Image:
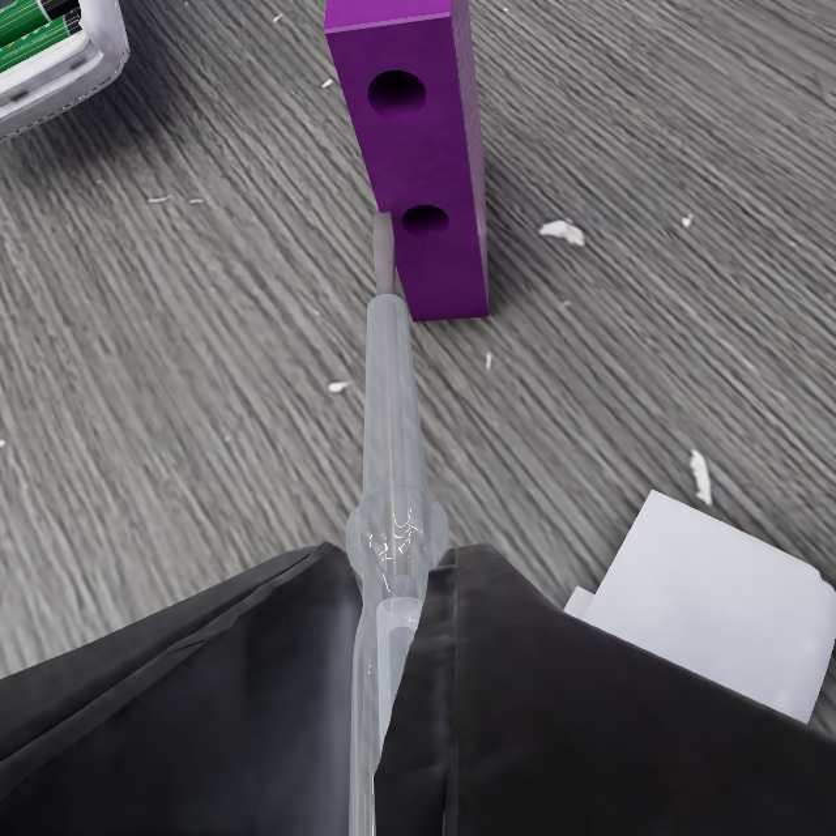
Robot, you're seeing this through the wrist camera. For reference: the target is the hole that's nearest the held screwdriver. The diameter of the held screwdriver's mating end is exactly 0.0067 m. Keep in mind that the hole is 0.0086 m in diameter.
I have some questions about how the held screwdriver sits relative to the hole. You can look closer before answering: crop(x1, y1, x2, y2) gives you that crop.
crop(260, 110, 490, 340)
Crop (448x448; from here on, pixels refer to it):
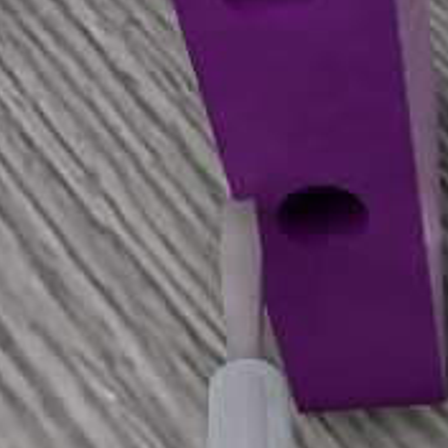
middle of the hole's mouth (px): [322, 217]
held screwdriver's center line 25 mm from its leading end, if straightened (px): [227, 440]
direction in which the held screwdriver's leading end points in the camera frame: [-0.06, -0.80, 0.60]
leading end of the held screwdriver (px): [239, 203]
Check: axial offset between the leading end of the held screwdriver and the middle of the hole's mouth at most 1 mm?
yes
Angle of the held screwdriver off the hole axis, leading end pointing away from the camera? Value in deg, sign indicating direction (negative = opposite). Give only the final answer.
12
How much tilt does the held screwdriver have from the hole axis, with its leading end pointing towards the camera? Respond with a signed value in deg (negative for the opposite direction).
-12
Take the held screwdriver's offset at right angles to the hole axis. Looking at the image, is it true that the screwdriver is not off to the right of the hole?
Yes
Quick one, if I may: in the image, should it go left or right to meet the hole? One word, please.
right
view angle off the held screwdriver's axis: 37°
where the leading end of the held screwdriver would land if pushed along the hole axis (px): [239, 196]
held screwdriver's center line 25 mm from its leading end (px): [248, 400]
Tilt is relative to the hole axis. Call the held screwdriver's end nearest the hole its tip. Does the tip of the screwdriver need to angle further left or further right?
Further right
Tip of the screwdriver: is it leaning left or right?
Left.
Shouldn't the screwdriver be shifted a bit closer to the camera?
No
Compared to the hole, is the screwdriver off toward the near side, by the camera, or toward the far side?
Toward the near side, 2 mm.
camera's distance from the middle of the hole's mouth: 13.3 cm
